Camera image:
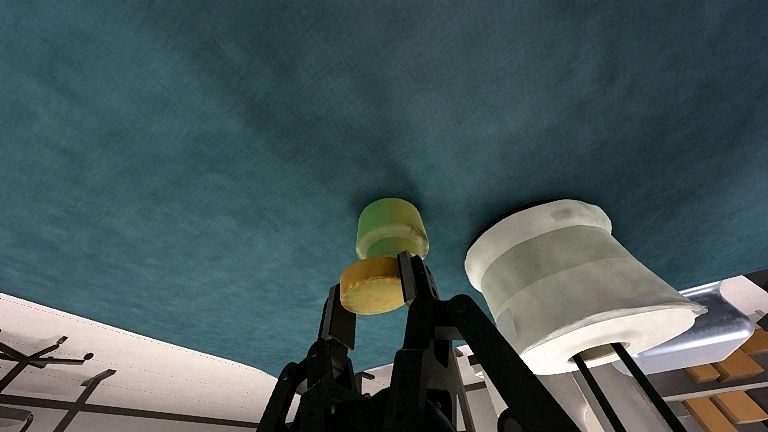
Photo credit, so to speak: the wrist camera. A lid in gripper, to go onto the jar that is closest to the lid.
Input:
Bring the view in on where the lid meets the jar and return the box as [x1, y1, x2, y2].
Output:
[300, 190, 490, 380]
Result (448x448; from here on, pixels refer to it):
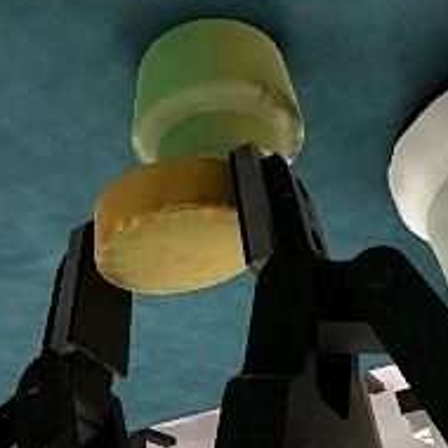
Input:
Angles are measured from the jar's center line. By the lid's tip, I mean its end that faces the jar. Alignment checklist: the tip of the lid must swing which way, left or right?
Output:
right
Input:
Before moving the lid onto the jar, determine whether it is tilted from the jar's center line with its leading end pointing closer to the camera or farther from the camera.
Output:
closer
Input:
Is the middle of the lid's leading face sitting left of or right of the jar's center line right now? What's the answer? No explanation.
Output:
left
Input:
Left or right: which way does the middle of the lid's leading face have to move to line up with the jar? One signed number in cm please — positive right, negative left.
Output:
+1.39
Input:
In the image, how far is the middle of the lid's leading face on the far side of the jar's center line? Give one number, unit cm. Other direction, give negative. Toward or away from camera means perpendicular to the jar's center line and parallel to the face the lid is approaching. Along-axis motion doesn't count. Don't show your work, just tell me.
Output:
-0.82
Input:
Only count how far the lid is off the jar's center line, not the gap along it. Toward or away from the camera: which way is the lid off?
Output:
Toward the camera
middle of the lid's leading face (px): (177, 206)
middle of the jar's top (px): (222, 187)
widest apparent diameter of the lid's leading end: 166 px
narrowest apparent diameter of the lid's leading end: 88 px
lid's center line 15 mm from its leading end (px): (185, 255)
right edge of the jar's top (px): (290, 182)
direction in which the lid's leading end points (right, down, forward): [-0.16, -0.68, 0.71]
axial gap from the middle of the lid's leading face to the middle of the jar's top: 1.14 cm
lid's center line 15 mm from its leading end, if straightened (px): (178, 254)
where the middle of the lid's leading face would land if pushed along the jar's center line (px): (176, 174)
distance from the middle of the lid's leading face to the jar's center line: 1.61 cm
